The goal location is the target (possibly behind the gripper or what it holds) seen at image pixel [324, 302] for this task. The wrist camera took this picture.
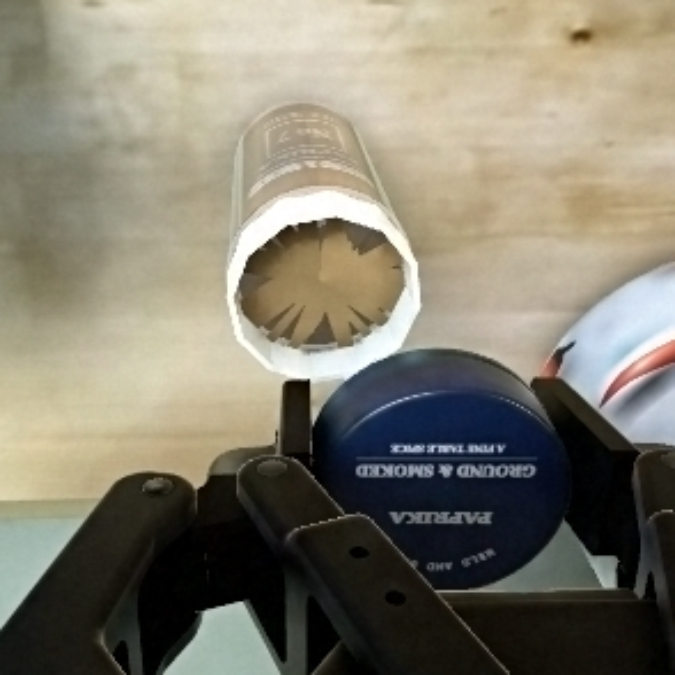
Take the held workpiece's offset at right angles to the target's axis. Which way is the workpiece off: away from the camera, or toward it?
away

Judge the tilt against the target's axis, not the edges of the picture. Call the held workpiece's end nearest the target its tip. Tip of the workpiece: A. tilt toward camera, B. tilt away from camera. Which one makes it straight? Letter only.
A

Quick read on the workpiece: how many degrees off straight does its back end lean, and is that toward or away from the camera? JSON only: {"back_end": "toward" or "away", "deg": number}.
{"back_end": "toward", "deg": 6}

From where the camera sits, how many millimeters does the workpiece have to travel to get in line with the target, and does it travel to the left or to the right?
13 mm, to the left

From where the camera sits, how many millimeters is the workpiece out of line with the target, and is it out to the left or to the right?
13 mm, to the right
